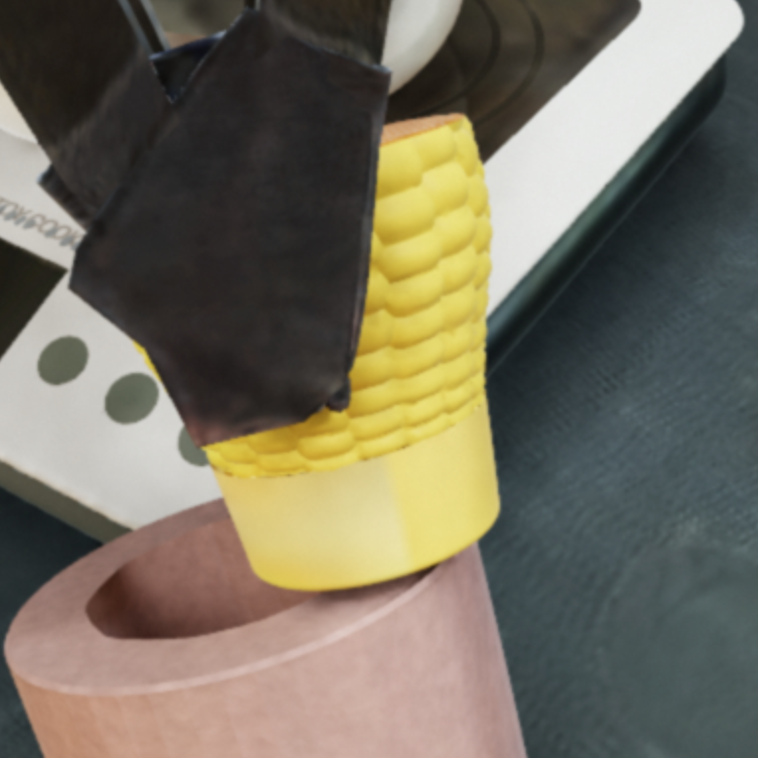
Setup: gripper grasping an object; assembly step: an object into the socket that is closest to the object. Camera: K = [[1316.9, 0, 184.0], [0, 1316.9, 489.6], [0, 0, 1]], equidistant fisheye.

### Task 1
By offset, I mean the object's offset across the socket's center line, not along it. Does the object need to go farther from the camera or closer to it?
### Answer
Farther from the camera, by 7.0 mm.
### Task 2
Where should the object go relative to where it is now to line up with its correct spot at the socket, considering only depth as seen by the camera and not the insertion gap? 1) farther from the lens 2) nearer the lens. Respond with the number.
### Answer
1
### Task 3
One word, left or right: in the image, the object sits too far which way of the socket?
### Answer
right
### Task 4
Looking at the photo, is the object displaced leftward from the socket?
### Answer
No
